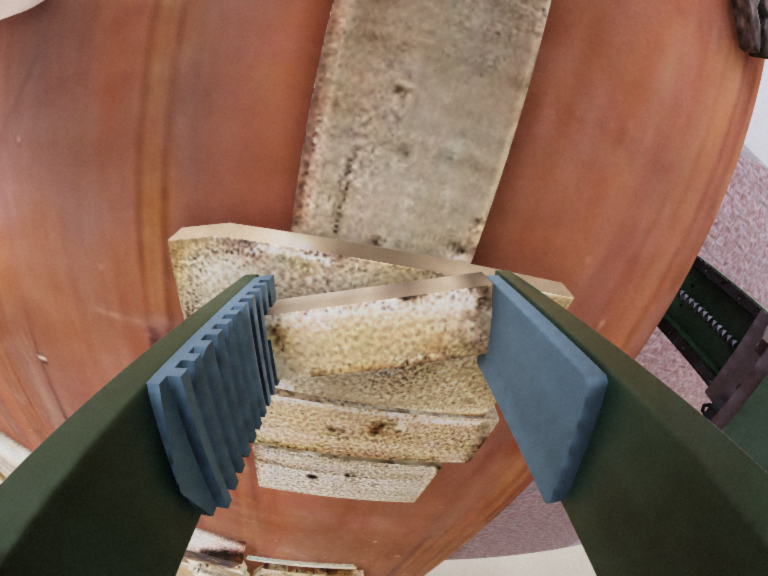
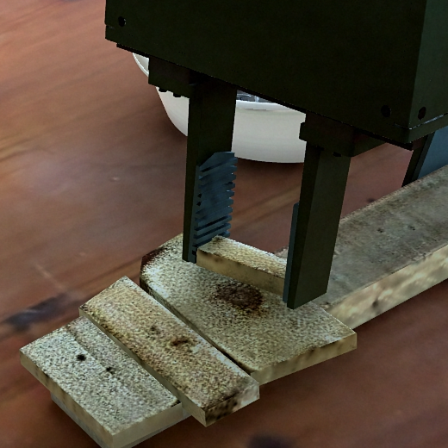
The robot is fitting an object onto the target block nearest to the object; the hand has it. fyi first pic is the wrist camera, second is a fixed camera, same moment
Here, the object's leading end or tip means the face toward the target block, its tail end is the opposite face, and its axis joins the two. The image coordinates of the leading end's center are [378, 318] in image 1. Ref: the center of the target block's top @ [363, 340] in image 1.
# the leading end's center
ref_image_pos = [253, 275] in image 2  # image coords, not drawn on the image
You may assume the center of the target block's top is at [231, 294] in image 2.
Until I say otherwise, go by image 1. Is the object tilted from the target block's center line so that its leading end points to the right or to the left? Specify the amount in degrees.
right, 0.5 degrees

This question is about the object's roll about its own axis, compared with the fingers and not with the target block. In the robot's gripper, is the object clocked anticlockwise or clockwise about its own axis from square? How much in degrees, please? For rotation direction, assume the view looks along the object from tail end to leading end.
anticlockwise, 7.1 degrees

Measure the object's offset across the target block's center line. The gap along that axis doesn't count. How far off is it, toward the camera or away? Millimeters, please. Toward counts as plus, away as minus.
+11.0 mm

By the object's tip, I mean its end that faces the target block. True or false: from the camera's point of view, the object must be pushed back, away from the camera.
True

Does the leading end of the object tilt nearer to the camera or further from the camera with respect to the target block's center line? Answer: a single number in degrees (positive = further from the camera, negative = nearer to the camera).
+10.0

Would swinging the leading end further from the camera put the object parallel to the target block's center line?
no
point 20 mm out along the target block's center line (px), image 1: [362, 398]
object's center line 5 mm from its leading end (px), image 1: [378, 328]
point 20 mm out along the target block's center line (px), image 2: [229, 258]
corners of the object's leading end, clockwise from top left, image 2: [195, 265], [215, 251], [313, 286], [294, 301]
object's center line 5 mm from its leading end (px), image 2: [254, 265]
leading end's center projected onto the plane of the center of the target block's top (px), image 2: [254, 285]
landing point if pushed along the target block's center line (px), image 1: [377, 305]

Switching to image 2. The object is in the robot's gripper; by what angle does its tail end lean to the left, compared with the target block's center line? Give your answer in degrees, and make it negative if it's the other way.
-6.2
